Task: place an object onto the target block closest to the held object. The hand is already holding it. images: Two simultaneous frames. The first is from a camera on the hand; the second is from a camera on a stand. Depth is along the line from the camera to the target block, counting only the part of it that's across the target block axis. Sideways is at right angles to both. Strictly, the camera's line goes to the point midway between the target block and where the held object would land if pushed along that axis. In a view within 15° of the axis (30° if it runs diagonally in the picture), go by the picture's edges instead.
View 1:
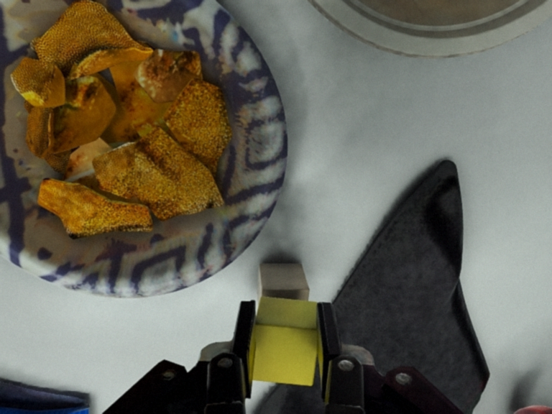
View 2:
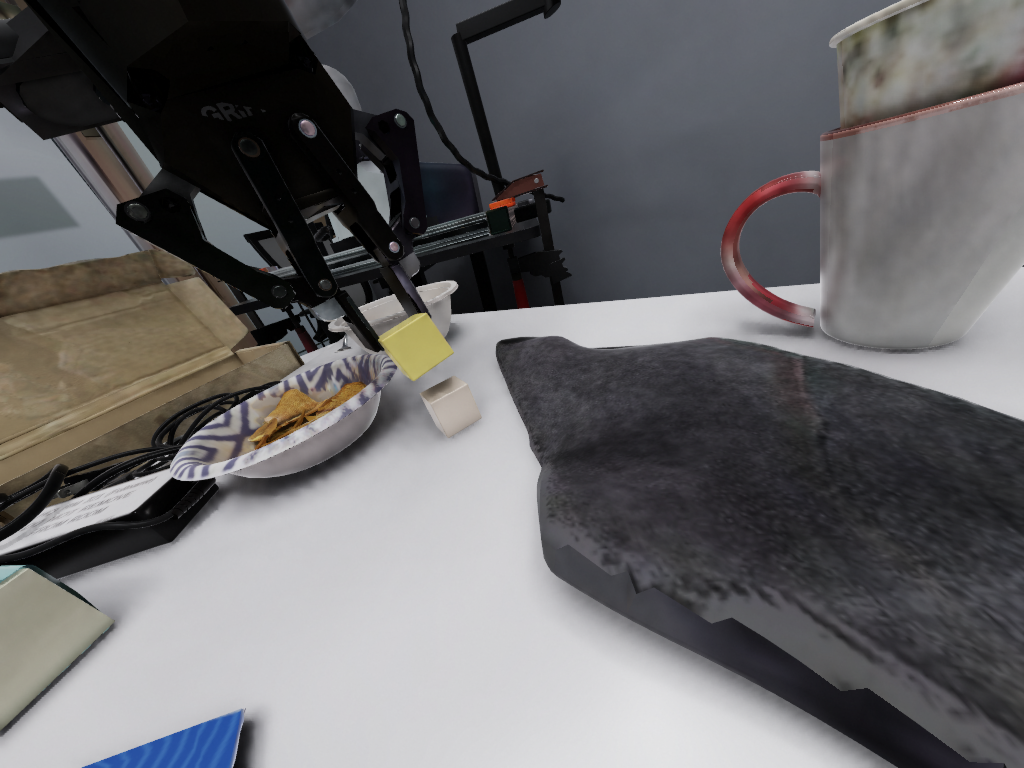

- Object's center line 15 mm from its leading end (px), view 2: (414, 344)
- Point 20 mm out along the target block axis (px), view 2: (431, 361)
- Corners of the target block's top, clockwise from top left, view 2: (418, 393), (454, 374), (468, 383), (430, 403)
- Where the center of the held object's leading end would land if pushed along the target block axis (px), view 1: (281, 303)
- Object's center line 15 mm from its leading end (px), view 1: (286, 339)
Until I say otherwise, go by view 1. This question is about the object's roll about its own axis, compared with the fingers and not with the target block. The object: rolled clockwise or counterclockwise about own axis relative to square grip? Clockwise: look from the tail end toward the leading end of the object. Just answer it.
Clockwise
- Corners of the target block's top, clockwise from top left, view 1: (261, 289), (310, 289), (306, 321), (259, 322)
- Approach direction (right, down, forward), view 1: [-0.13, -0.37, 0.92]
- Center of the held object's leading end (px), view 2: (428, 364)
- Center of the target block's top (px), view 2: (442, 388)
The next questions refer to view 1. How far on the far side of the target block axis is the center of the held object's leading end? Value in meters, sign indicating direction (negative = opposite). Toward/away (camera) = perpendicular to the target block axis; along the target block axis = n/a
-0.0021
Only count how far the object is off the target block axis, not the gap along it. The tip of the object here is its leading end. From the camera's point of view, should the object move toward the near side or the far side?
Toward the far side.
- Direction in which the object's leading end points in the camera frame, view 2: [0.46, 0.79, 0.41]
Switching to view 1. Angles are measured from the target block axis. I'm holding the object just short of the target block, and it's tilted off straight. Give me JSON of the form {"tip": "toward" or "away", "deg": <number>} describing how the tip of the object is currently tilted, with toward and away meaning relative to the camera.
{"tip": "away", "deg": 11}
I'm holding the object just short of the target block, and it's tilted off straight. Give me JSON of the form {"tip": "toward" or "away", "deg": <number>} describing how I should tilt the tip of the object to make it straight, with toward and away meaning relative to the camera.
{"tip": "toward", "deg": 11}
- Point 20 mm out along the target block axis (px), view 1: (290, 328)
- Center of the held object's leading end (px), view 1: (286, 324)
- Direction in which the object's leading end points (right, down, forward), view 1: [0.02, -0.23, 0.97]
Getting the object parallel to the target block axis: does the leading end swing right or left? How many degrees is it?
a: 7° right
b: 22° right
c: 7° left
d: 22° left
c
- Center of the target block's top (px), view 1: (284, 305)
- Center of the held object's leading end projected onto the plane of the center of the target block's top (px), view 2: (439, 389)
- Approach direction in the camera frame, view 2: [0.26, 0.85, 0.47]
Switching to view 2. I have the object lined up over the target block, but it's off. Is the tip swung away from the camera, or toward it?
Toward the camera.
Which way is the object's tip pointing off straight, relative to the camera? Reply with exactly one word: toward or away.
toward
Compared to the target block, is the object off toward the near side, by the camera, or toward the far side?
Toward the far side, 1.0 mm.
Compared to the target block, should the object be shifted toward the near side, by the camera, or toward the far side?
Toward the near side, 1.0 mm.
